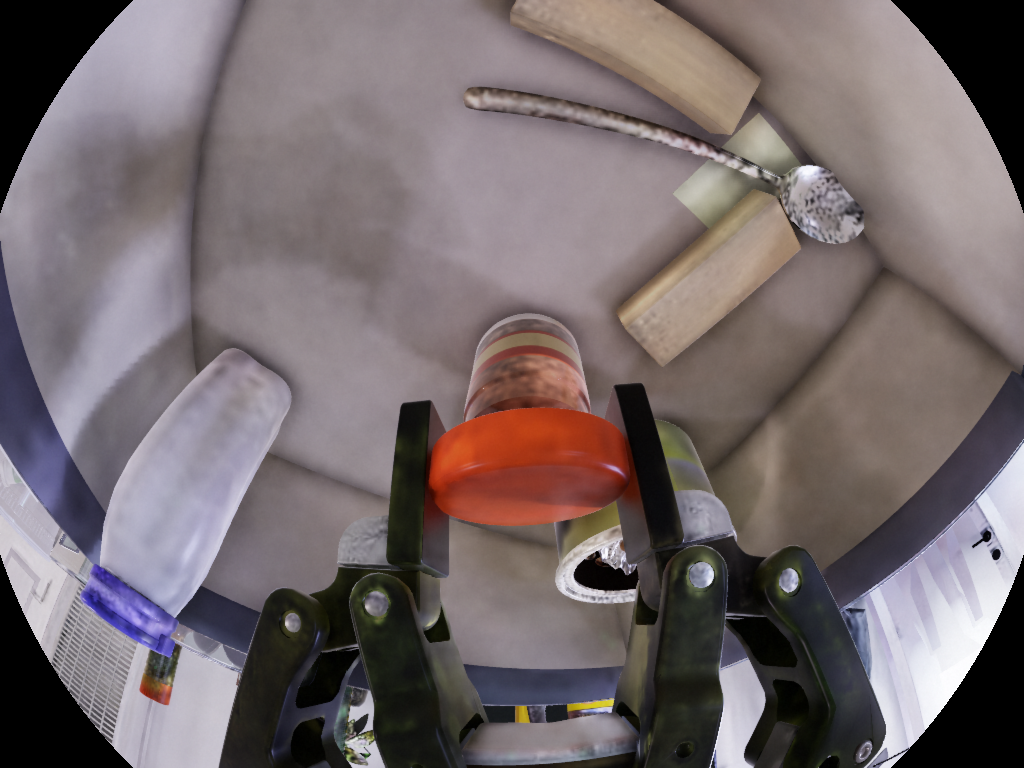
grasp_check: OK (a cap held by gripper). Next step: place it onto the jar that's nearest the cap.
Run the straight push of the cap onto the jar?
No. Tilt the cap's back end 17 deg nearer to the camera, pivoting on its leading end. Shift the cap 20 mm further from the camera. Then guide it straight on.

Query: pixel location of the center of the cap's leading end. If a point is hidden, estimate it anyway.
(528, 458)

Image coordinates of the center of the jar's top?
(527, 447)

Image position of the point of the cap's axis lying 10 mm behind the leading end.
(531, 500)

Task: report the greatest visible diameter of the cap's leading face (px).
193

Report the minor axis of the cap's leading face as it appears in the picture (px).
84

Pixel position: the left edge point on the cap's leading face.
(432, 463)

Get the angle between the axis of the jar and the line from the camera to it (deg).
47

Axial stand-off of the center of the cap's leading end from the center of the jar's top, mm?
22 mm

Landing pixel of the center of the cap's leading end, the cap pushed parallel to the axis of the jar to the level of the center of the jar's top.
(525, 396)
